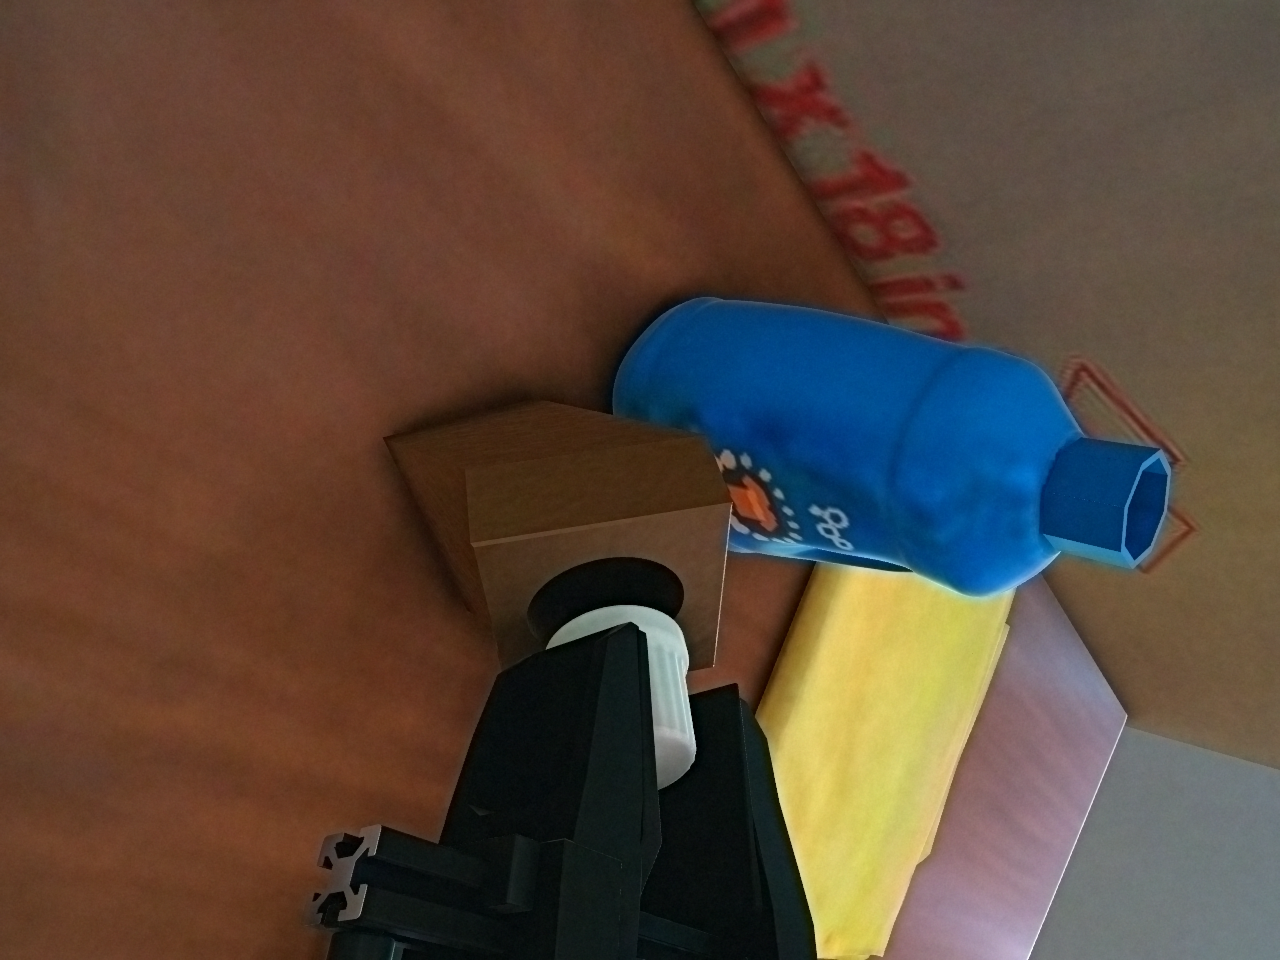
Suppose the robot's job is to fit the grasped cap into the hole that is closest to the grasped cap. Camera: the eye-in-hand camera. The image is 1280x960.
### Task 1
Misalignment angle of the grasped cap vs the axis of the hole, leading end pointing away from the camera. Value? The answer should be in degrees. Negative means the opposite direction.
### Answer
4
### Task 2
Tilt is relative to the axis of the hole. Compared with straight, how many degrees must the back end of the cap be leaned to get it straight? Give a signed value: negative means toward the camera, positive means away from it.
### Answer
+4°
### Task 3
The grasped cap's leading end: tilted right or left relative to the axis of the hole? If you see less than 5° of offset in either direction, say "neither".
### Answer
neither
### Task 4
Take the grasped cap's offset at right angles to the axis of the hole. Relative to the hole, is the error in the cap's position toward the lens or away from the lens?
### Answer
Away from the lens
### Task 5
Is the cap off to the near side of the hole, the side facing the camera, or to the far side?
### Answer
far
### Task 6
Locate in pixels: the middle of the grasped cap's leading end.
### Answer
[614, 648]
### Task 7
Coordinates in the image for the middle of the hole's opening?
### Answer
[606, 609]
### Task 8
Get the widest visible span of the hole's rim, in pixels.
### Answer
159
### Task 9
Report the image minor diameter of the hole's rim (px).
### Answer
93
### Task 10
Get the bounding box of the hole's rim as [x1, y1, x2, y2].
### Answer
[527, 557, 684, 654]
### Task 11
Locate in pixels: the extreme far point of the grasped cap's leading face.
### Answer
[622, 688]
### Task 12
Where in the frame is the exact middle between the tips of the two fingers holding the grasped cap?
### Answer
[637, 691]
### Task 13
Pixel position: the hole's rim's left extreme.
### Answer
[527, 626]
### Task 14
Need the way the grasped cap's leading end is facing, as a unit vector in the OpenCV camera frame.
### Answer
[-0.17, -0.65, 0.74]
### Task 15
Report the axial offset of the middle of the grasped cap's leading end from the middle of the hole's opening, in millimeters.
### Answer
4.6
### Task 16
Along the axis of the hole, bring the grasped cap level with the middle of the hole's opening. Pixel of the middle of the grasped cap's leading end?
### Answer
[609, 628]
